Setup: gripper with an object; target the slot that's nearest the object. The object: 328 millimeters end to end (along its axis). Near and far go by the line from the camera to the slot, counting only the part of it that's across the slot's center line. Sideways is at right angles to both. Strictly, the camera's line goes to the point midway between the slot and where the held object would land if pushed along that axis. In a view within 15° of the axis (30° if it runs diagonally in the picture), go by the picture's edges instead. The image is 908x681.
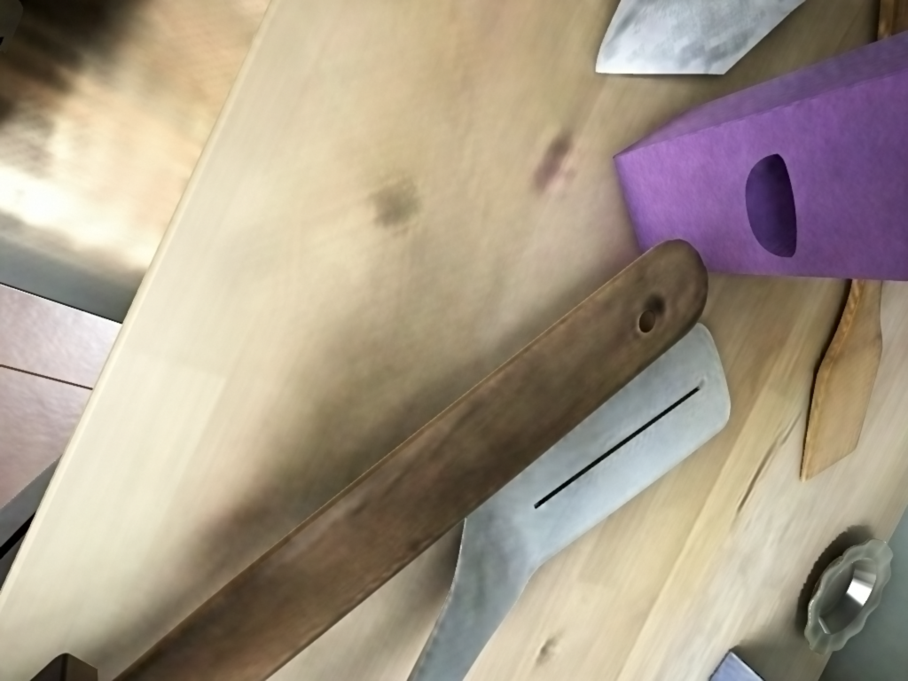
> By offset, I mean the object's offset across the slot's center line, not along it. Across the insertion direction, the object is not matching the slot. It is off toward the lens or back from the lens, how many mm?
Back from the lens, 9 mm.

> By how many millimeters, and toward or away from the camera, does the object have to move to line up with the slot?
9 mm toward the camera.

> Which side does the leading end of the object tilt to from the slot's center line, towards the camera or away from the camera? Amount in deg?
away, 1°

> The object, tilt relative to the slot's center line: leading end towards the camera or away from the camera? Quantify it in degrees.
away, 1°

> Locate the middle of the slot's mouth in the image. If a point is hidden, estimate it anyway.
x=769, y=209

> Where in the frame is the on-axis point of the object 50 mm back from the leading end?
x=560, y=374

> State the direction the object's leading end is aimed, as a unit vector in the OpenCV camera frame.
[0.79, -0.56, 0.24]

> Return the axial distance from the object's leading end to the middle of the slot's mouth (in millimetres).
24 mm

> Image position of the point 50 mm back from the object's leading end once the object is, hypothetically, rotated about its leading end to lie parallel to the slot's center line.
x=557, y=372

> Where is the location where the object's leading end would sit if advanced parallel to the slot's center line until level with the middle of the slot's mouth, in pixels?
x=744, y=229
